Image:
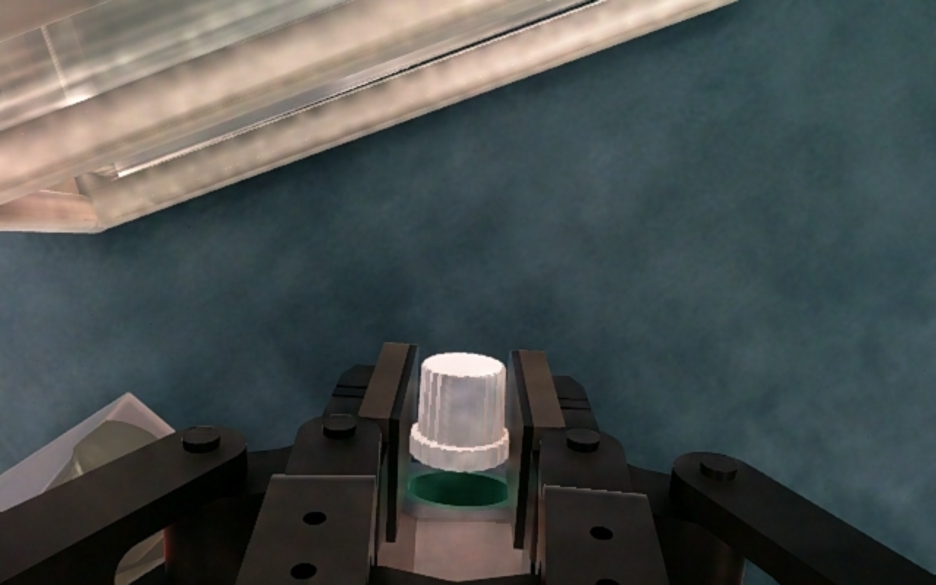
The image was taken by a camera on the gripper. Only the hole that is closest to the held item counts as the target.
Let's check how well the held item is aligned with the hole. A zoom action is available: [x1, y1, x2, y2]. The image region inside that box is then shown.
[280, 285, 580, 585]
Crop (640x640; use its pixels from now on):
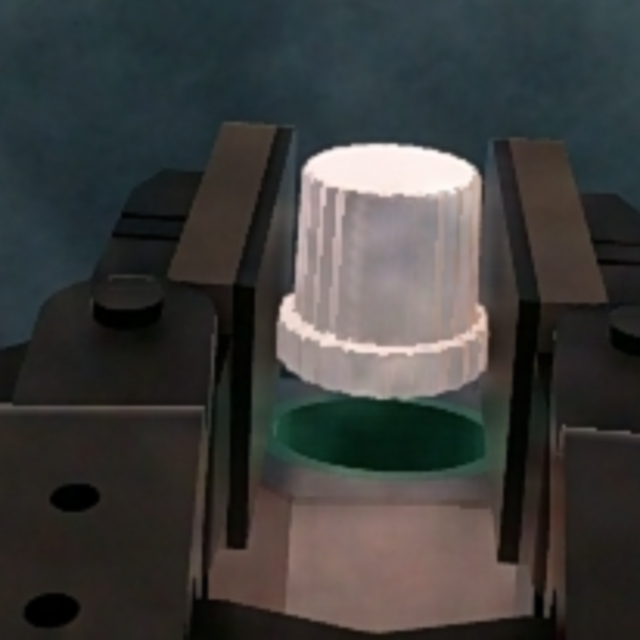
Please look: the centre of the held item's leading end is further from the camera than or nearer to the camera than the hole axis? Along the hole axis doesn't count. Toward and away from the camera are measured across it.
Nearer
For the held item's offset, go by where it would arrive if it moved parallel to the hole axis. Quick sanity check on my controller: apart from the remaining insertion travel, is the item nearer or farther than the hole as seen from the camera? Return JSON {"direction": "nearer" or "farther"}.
{"direction": "nearer"}
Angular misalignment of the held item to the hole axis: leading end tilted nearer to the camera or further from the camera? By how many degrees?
8 degrees further
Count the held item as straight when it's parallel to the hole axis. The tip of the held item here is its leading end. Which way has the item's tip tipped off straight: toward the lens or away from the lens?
Away from the lens, by 8°.
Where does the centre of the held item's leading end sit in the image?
x=382, y=355
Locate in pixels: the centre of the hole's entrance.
x=383, y=433
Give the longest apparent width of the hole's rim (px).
222
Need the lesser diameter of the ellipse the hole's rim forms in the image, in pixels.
72
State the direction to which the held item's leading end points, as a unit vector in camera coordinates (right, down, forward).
[-0.05, 0.98, 0.20]
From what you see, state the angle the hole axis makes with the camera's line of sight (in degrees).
72
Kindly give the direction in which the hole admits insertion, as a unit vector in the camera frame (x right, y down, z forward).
[-0.07, 1.00, 0.07]
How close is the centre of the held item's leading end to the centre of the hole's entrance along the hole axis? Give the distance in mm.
9 mm
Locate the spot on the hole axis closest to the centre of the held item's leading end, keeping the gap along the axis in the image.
x=389, y=339
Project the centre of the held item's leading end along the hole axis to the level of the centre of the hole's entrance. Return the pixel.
x=376, y=452
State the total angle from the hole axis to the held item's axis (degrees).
8
